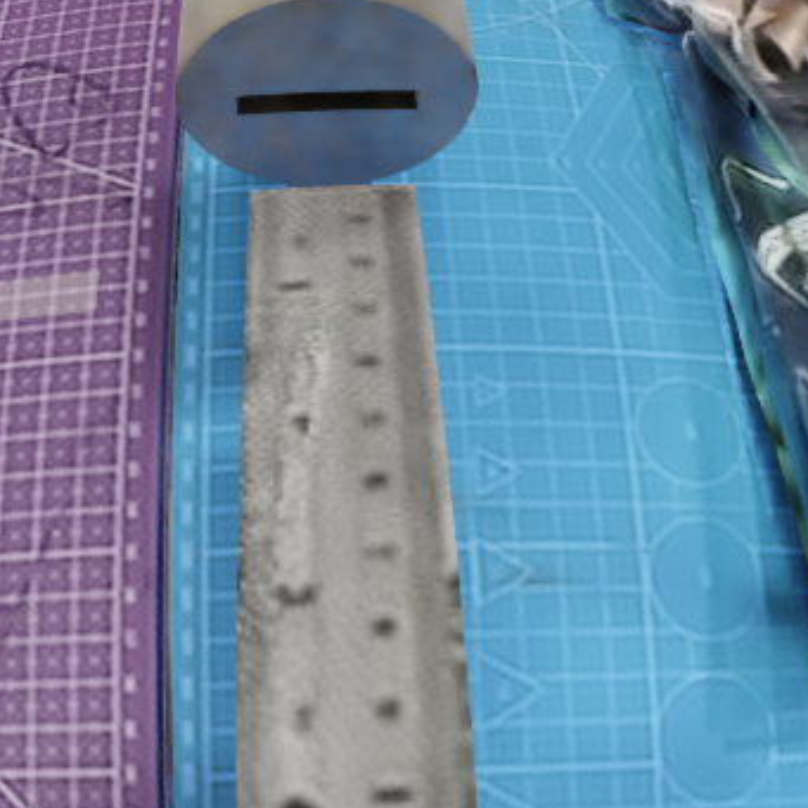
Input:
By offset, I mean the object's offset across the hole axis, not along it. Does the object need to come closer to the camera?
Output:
Yes.

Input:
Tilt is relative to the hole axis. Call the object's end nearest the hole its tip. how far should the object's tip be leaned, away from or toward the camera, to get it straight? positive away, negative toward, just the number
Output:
-13°
